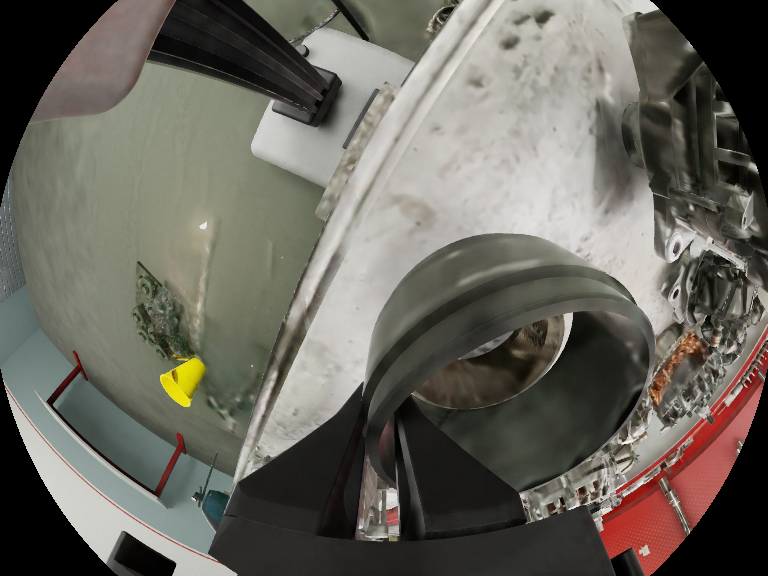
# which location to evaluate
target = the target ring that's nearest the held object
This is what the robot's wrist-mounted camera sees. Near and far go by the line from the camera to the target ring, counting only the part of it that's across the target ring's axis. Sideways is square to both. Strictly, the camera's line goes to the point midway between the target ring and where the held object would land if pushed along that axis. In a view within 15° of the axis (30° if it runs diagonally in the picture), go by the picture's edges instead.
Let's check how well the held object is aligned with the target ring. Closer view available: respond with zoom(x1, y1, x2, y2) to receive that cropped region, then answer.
zoom(240, 70, 670, 500)
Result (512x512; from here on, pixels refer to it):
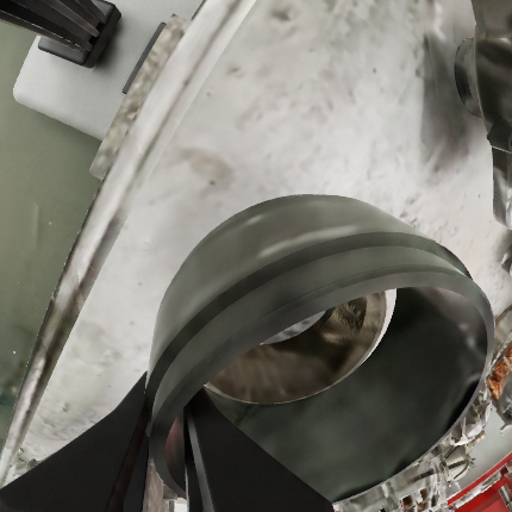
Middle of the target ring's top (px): (294, 343)
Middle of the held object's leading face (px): (294, 324)
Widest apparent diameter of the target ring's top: 208 px
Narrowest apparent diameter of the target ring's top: 149 px
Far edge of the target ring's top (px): (316, 396)
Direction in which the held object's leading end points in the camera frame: [0.04, -0.40, 0.91]
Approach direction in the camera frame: [0.03, -0.46, 0.89]
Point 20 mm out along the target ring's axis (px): (305, 370)
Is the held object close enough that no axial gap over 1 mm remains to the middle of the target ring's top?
No
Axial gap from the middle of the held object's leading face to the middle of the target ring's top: 14 mm
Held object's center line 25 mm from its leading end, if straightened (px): (311, 364)
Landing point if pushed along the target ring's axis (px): (286, 305)
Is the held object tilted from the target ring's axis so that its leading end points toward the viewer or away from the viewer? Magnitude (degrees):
4° away
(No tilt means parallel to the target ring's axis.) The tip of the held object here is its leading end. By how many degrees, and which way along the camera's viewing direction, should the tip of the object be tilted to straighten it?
4° toward the camera
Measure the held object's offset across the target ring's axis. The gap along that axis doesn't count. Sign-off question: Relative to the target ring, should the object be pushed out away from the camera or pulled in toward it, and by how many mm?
Out away from the camera, 26 mm
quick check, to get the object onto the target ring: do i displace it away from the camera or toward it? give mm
away from the camera, 26 mm
